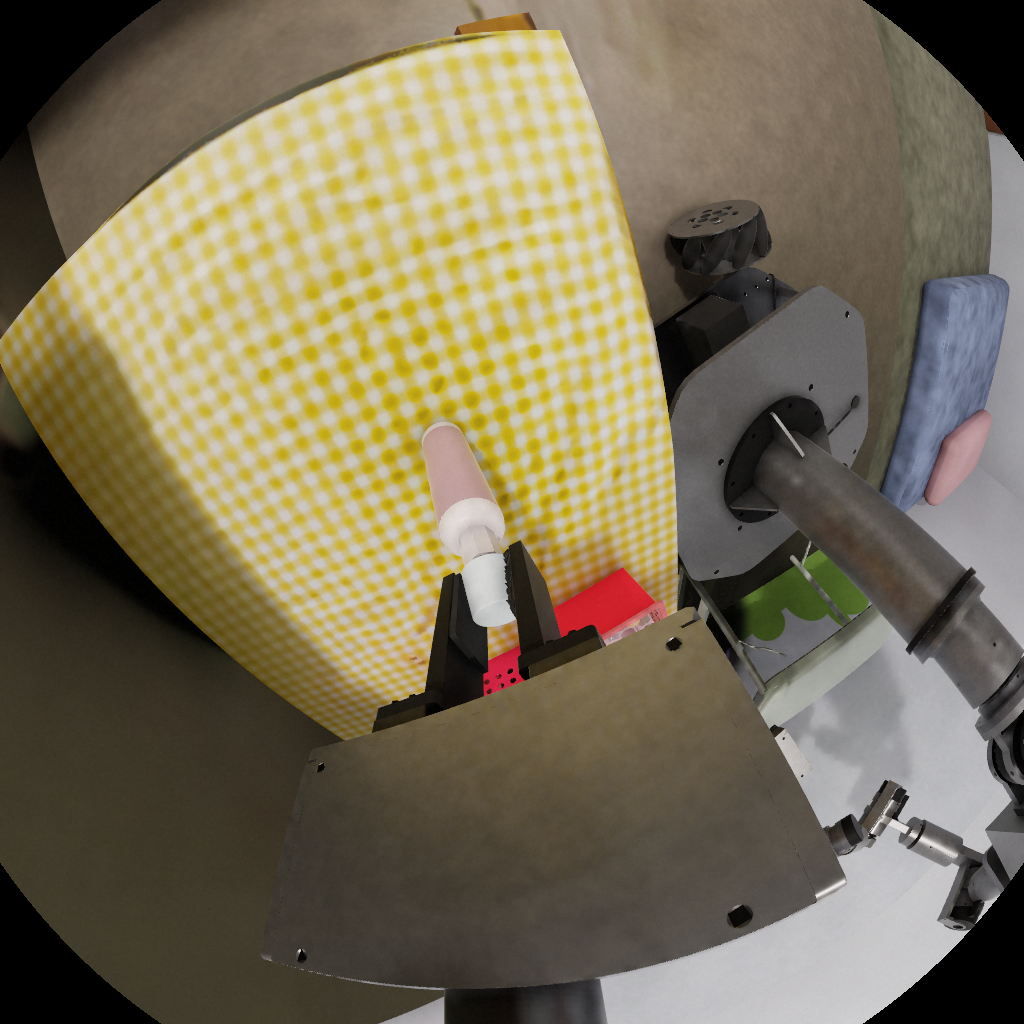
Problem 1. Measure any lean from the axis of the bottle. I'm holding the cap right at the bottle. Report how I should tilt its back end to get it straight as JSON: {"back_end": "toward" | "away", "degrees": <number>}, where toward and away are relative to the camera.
{"back_end": "toward", "degrees": 13}
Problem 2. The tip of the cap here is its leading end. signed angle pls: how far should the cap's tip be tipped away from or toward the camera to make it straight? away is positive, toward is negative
+13°
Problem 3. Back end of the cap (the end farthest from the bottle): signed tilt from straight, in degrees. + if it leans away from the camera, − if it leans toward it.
13°
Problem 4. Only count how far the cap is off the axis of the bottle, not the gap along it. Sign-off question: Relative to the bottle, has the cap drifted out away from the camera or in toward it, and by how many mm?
In toward the camera, 2.5 mm
